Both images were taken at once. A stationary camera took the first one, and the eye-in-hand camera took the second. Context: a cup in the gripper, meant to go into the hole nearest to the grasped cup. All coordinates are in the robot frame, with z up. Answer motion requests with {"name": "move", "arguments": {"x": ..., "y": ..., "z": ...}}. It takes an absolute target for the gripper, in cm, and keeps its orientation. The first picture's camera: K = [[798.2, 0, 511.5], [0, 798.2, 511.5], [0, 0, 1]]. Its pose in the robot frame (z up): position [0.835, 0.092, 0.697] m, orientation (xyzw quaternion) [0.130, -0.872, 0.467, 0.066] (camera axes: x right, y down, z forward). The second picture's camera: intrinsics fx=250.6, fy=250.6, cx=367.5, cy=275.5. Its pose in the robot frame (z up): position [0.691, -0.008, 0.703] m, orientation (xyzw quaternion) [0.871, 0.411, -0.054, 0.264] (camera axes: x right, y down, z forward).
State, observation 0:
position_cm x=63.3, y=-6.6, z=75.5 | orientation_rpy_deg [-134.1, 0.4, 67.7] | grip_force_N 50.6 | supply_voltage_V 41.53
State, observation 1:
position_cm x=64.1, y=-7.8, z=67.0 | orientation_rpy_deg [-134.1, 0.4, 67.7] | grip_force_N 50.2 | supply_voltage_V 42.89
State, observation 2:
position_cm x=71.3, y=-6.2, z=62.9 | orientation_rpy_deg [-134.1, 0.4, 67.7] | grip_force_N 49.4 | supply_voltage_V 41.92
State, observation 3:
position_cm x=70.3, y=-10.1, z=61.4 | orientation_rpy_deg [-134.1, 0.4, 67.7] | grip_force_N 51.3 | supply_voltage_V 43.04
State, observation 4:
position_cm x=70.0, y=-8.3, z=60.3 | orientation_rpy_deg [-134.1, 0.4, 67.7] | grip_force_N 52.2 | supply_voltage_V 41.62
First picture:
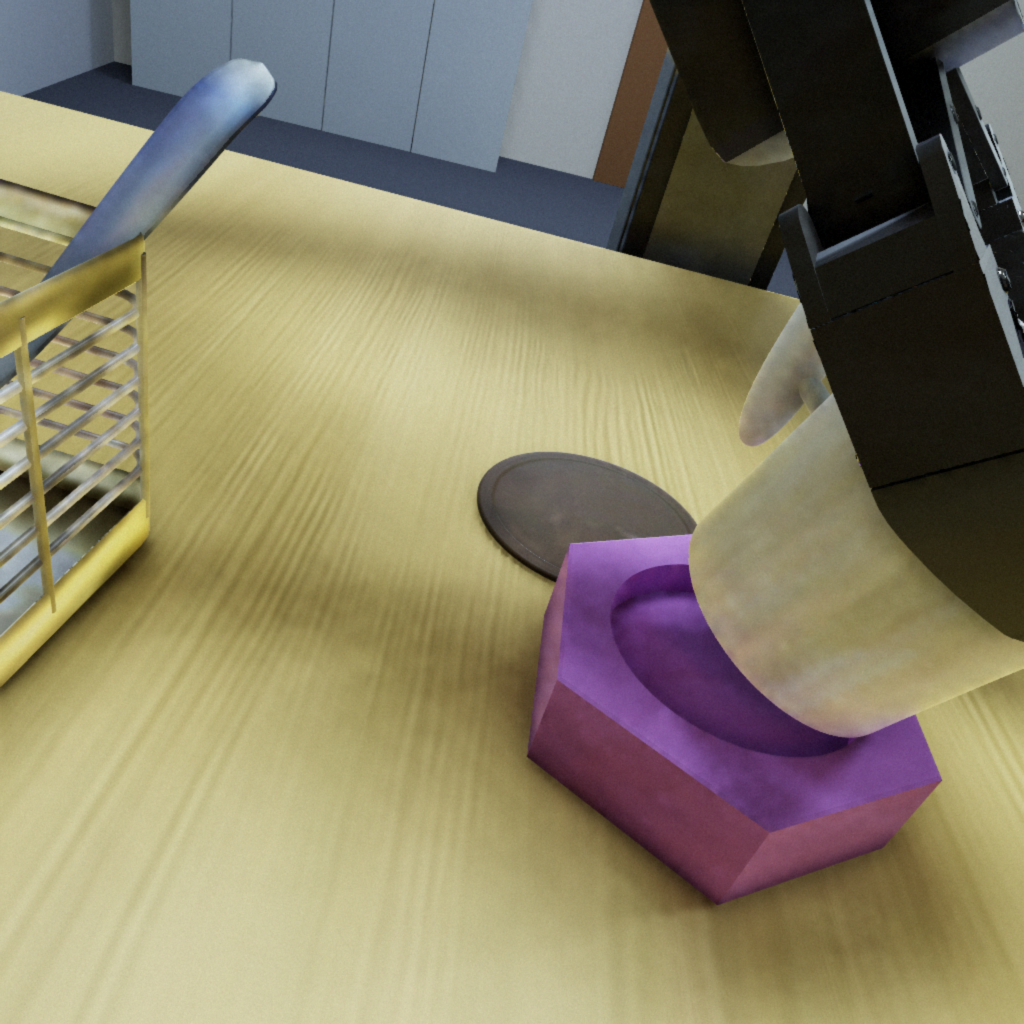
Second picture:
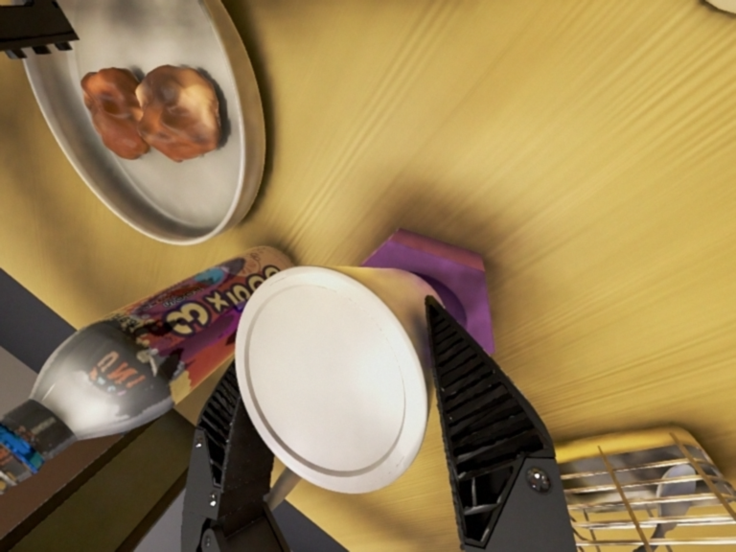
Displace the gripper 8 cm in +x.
{"name": "move", "arguments": {"x": 78.0, "y": -8.3, "z": 60.3}}
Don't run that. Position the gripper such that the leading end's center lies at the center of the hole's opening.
{"name": "move", "arguments": {"x": 71.1, "y": -7.9, "z": 59.0}}
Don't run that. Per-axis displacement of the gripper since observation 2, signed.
x=-1.3, y=-2.1, z=-2.6
